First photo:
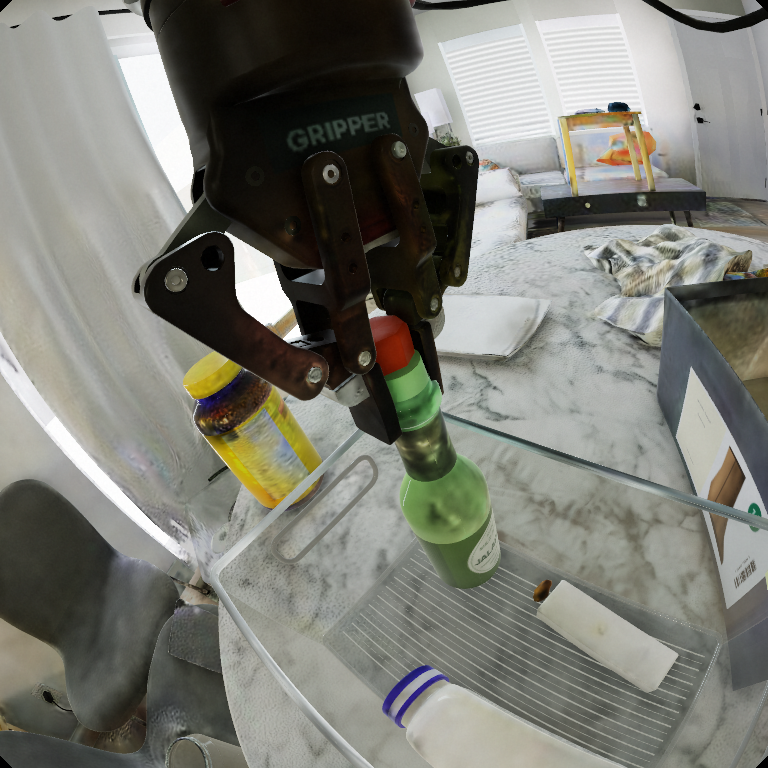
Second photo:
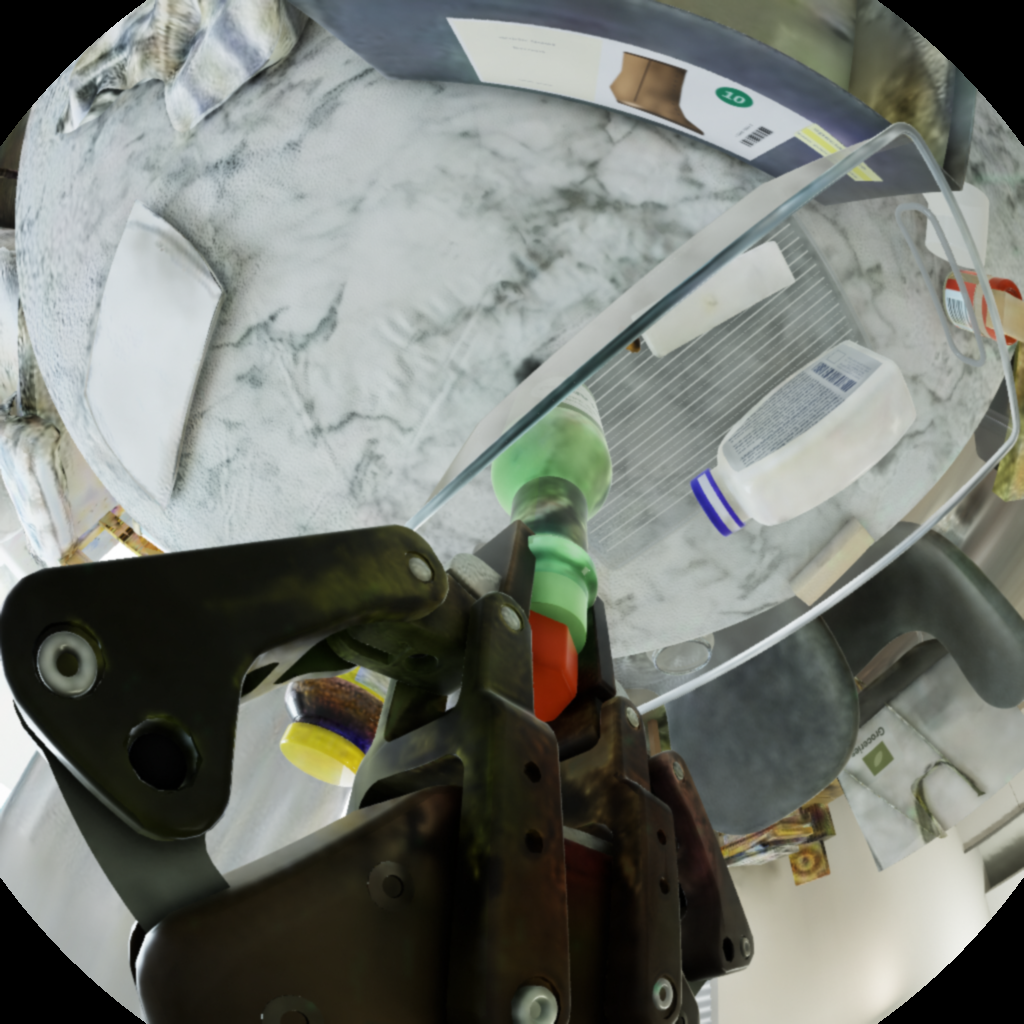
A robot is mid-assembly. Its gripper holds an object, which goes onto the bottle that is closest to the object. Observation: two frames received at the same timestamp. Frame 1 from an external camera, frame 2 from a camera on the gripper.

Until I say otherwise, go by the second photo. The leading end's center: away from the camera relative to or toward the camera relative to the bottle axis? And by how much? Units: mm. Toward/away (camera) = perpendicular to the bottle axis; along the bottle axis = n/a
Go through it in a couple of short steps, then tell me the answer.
The second photo: leading end at [524, 651], bottle at [538, 637]
The first photo: leading end at [383, 358], bottle at [393, 363]
Let g be the gap along the axis, d the offset away from the second photo's camera, and s the offset to the right in the second photo
s ≈ -2.8 mm
In the second photo it looks 3.3 mm out along the axis: 0.73 g + 0.69 d + 0.01 s = 3.3
In the first photo it looks -2.8 mm across the axis (right is positive): -0.98 d - 0.19 s = -2.8
Solving: g = 1.3 mm, d = 3.4 mm
Answer: Away, 3.4 mm
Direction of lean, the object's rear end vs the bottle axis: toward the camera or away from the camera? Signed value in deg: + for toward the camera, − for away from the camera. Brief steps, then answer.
If it were straight, the object would be seen about 48° from end-on
It's seen about 44° from end-on
Its rear end leans 48 - 44 = 4° toward the camera, so its leading end points away from the camera
Answer: 4
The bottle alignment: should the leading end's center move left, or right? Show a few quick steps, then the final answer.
Leading end at [524, 651], bottle at [538, 637]
Gap along the axis ≈ 1.5 mm
Pushed straight on, it lands at [525, 646]
Its miss has a component of 12.2 px left
Scale that way ≈ 4.35 px/mm
Offset = 12.2 / 4.35 = 2.8 mm
Answer: Right
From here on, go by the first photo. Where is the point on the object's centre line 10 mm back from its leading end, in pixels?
[376, 336]
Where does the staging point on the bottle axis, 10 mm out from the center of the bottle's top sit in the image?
[384, 341]
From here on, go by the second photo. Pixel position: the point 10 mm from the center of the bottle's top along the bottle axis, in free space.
[535, 671]
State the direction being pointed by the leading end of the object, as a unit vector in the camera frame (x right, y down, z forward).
[0.11, -0.43, 0.89]
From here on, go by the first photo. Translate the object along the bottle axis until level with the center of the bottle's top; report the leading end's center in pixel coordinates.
[384, 361]
